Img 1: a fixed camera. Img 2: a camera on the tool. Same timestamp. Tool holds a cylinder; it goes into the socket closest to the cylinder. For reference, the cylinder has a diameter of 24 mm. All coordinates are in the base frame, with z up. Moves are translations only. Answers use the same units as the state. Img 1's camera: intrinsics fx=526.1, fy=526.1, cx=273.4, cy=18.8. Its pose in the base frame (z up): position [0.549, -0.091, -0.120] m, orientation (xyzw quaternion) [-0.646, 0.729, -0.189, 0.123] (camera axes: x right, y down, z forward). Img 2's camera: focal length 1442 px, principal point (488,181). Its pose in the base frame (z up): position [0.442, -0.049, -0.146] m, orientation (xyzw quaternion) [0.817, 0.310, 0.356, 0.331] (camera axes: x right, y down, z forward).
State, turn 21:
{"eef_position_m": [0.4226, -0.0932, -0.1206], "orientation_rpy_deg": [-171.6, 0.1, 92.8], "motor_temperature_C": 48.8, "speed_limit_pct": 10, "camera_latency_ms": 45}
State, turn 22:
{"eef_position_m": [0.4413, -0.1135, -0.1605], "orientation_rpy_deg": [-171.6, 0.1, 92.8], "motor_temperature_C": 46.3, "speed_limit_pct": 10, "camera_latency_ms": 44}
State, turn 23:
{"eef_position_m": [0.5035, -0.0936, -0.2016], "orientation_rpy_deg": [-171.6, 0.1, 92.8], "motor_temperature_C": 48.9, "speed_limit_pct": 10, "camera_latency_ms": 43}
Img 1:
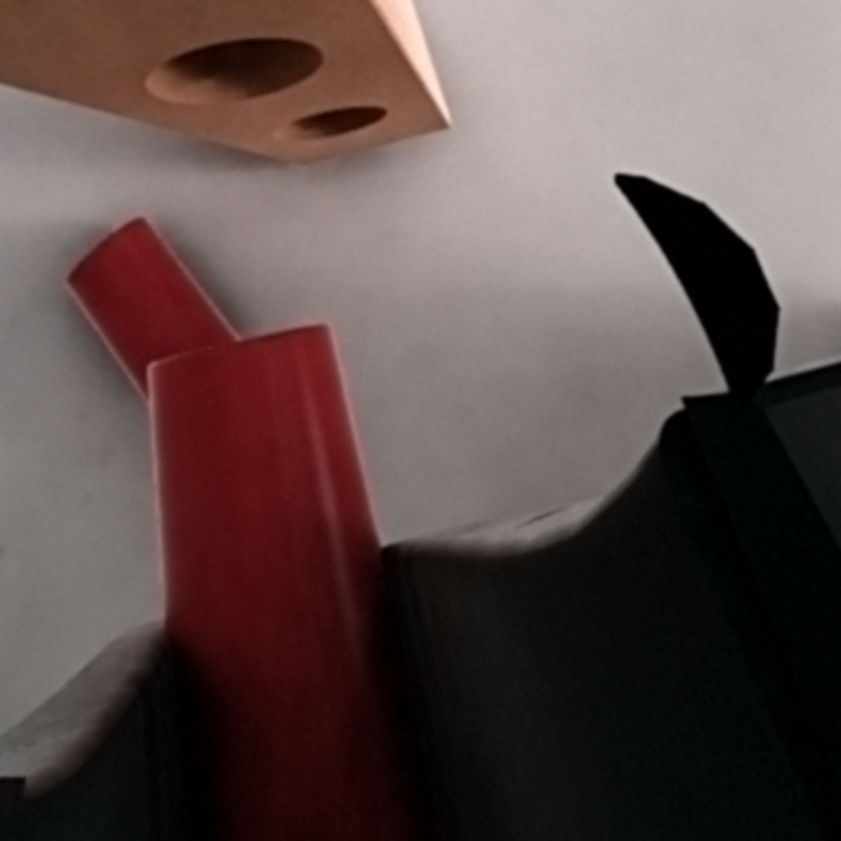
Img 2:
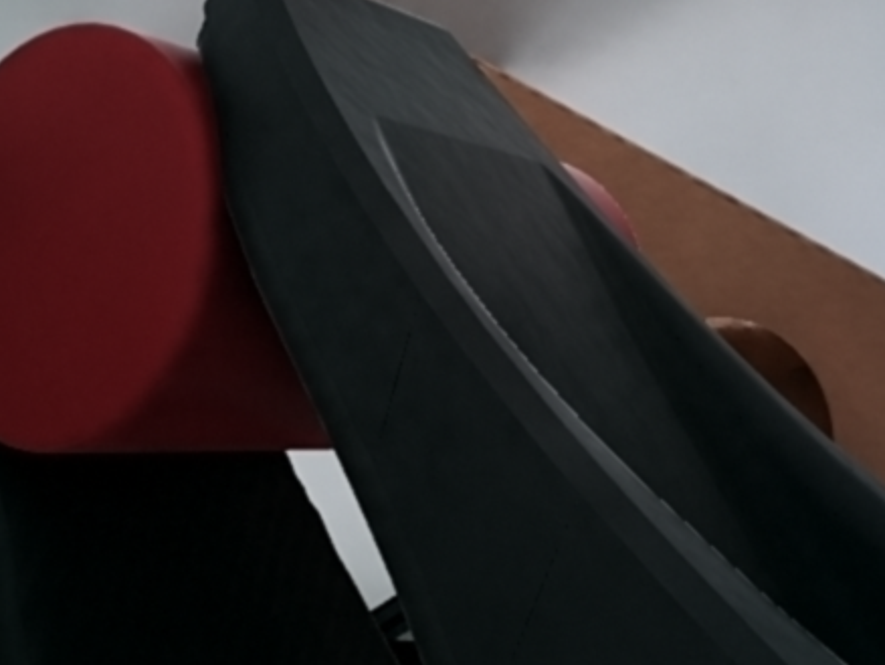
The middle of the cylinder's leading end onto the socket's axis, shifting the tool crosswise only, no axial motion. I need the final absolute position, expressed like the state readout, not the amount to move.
[0.5037, -0.0979, -0.1944]
